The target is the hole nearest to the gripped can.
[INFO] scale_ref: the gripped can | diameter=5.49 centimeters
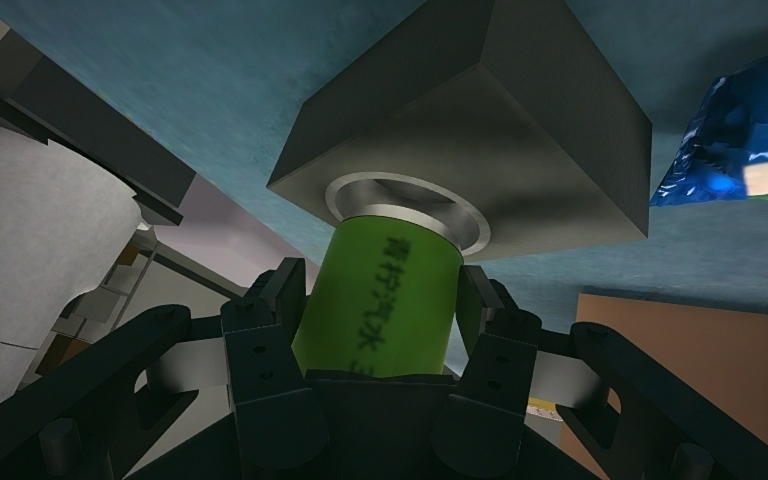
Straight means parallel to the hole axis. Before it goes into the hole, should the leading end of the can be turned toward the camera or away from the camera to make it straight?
toward
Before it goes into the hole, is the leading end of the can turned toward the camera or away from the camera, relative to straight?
away
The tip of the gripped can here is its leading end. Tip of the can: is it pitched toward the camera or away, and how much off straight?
Away, 3°
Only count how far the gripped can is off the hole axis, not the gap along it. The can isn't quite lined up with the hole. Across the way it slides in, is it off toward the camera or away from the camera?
away
